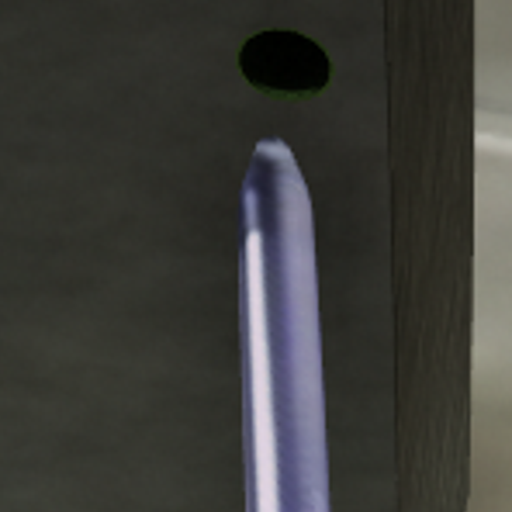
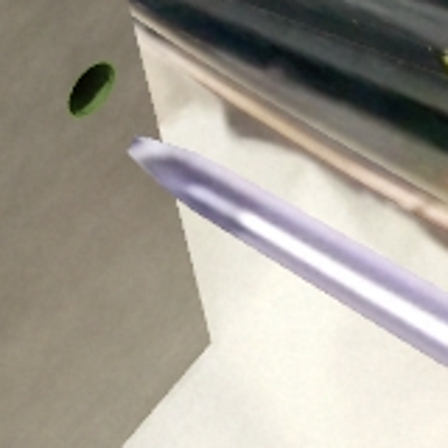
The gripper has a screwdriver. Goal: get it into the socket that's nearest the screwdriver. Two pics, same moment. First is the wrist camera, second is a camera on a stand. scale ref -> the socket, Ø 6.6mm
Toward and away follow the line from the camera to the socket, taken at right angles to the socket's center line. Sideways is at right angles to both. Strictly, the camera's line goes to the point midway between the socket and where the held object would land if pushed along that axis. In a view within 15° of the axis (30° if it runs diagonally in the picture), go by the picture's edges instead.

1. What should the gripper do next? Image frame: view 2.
Tilt the screwdriver's rear end 10° toward the bottom of the picture and 11° nearer to the camera, pivoting on its leading end. Shift the screwdriver 2 mm toward the top of the picture and 4 mm nearer to the camera. Then slide it straight in.
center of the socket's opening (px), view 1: (284, 64)
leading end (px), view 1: (271, 146)
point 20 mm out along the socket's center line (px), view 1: (226, 202)
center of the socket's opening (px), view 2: (92, 89)
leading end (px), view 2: (133, 144)
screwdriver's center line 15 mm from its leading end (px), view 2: (271, 225)
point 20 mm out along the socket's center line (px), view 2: (247, 217)
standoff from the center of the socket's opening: 5 mm
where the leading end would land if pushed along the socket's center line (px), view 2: (98, 114)
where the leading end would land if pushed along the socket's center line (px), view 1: (286, 111)
